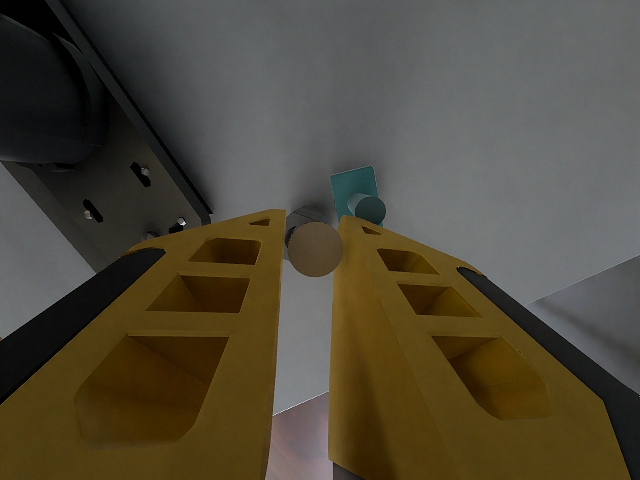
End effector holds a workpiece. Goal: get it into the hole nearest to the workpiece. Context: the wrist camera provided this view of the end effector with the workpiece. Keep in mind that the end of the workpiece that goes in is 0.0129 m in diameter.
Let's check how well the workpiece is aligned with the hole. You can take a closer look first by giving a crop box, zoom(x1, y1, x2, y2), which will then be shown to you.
zoom(240, 200, 340, 300)
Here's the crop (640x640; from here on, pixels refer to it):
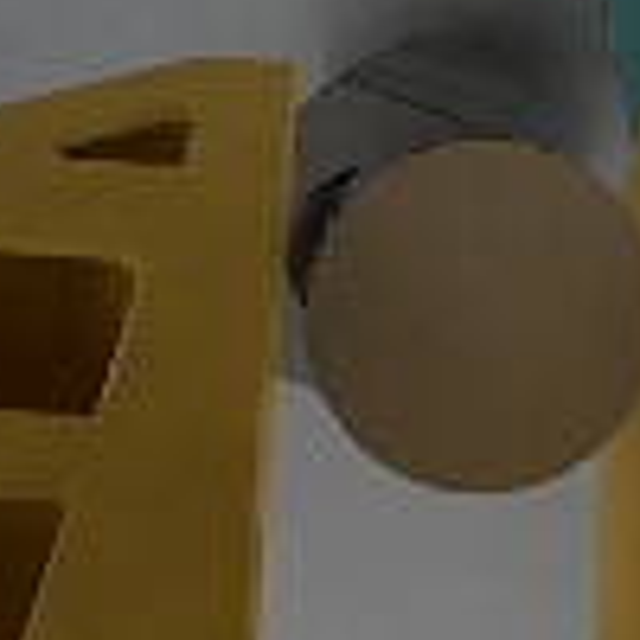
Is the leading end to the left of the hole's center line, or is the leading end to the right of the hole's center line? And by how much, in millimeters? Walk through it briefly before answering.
Leading end at [413, 237], hole at [375, 257]
Gap along the axis ≈ 2.0 mm
Pushed straight in, it lands at [416, 230]
Its miss has a component of 41.8 px to the right
Scale that way ≈ 13.36 px/mm
Offset = 41.8 / 13.36 = 3.1 mm
Final answer: 3.1 mm right
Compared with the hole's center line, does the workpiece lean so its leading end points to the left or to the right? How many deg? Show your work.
Leading end at [413, 237]
30 mm back along its center line: [452, 280]
If it were straight, that would be at [337, 365]
The difference has a component of 114.1 px to the right
At about 19.33 px/mm, that's 114.1 / 19.33 = 5.9 mm
Its back end leans asin(5.9 / 30) = 11° that way, so its leading end points to the left
Final answer: 11 degrees left
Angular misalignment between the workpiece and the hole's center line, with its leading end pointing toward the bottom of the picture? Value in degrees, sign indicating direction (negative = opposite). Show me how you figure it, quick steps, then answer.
Leading end at [413, 237]
30 mm back along its center line: [452, 280]
If it were straight, that would be at [337, 365]
The difference has a component of 82.2 px toward the top of the picture
At about 18.69 px/mm, that's 82.2 / 18.69 = 4.4 mm
Its back end leans asin(4.4 / 30) = 8° that way, so its leading end points toward the bottom of the picture
Final answer: 8
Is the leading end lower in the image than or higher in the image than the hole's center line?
higher
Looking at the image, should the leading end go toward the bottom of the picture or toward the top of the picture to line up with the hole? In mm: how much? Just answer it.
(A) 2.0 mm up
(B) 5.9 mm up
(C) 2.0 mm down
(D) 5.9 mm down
C
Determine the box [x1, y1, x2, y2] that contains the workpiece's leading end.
[326, 150, 498, 322]
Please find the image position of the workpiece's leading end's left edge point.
[326, 237]
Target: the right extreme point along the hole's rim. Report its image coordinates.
[468, 258]
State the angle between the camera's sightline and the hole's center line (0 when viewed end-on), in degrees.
16
